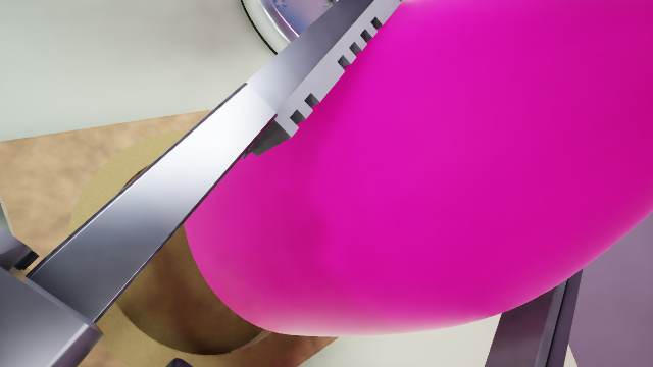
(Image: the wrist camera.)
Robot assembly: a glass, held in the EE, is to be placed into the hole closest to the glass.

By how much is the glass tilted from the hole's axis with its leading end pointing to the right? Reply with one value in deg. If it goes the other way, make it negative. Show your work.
Leading end at (300, 209)
50 mm back along its center line: (410, 169)
If it were straight, that would be at (396, 141)
The difference has a component of 14.1 px to the right
At about 3.24 px/mm, that's 14.1 / 3.24 = 4.4 mm
Its rear end leans asin(4.4 / 50) = 5° that way, so its leading end points to the left
So: -5
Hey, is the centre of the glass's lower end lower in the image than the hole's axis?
No
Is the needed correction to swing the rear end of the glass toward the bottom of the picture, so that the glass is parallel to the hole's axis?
No
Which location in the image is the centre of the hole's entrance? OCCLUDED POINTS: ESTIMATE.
(218, 243)
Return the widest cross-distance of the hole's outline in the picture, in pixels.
210
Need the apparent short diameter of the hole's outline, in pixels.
200
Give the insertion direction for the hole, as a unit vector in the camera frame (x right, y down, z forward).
[-0.53, 0.39, 0.76]
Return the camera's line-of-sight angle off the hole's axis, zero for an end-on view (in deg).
24
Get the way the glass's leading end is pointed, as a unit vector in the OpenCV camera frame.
[-0.59, 0.25, 0.76]
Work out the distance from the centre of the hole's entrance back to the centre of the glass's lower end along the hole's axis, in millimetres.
39.9
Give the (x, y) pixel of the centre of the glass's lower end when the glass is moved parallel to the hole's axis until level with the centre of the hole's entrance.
(255, 241)
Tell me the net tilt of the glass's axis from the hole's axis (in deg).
9
